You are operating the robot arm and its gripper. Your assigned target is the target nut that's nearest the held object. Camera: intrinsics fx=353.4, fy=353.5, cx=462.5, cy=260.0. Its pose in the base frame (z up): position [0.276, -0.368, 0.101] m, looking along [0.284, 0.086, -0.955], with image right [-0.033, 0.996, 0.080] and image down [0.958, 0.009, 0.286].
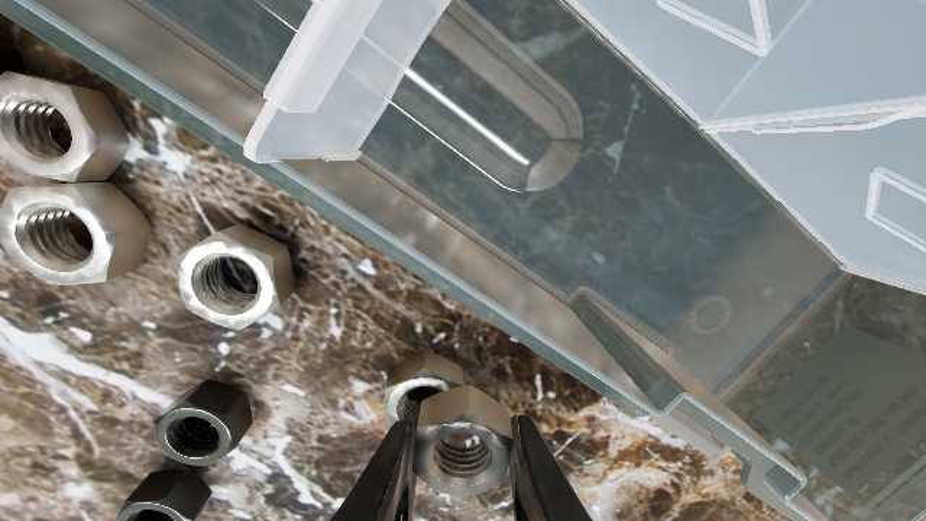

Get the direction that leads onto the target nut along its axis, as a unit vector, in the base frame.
[0.00, 0.00, -1.00]
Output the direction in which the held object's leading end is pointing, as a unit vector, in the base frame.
[-0.01, 0.10, -1.00]
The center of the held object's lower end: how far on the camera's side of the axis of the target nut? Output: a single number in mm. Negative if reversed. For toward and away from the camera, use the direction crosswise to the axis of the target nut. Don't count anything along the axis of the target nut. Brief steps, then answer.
Leading end at [462, 423], target nut at [425, 409]
Gap along the axis ≈ 8.1 mm
Pushed straight on, it lands at [460, 403]
Its miss has a component of 3.9 px nearer to the camera
Scale that way ≈ 2.81 px/mm
Offset = 3.9 / 2.81 = 1.4 mm
Answer: 1.4
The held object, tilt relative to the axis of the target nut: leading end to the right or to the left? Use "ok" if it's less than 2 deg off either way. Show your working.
Leading end at [462, 423]
10 mm back along its center line: [461, 452]
If it were straight, that would be at [465, 451]
The difference has a component of 3.8 px to the left
At about 3.99 px/mm, that's 3.8 / 3.99 = 1.0 mm
Its back end leans asin(1.0 / 10) = 6° that way, so its leading end points to the right
Answer: Right
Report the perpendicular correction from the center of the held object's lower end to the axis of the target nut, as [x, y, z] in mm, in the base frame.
[1.9, -10.5, 0.0]
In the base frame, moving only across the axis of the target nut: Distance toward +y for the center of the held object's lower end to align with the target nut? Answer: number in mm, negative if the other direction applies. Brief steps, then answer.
Move to the right ≈ -10.6 mm, along [-0.05, 1.00, 0.00]
Move further from the camera ≈ 1.4 mm, along [1.00, 0.05, 0.00]
y: -10.6 × 1.0 + 1.4 × 0.05 = -10.5 mm
Answer: -10.5
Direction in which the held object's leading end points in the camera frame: [0.02, -0.30, 0.95]
